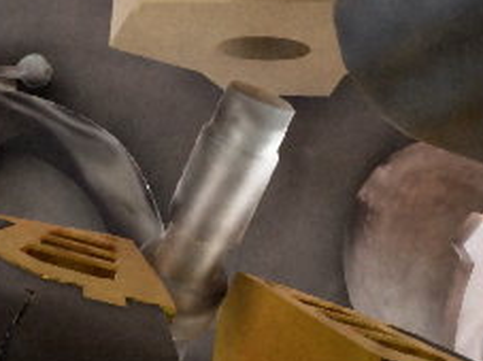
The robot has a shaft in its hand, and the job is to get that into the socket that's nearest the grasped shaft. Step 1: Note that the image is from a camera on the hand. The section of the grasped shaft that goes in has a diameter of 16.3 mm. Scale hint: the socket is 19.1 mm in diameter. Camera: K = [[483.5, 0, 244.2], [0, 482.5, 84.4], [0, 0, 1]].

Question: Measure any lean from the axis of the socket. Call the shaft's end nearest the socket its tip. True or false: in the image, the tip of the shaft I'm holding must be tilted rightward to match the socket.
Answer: False

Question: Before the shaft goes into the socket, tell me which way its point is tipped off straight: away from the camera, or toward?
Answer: Toward

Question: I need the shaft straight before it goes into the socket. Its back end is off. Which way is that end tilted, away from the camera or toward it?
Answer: Away from the camera.

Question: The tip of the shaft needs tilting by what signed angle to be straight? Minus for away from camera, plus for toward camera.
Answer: -19°
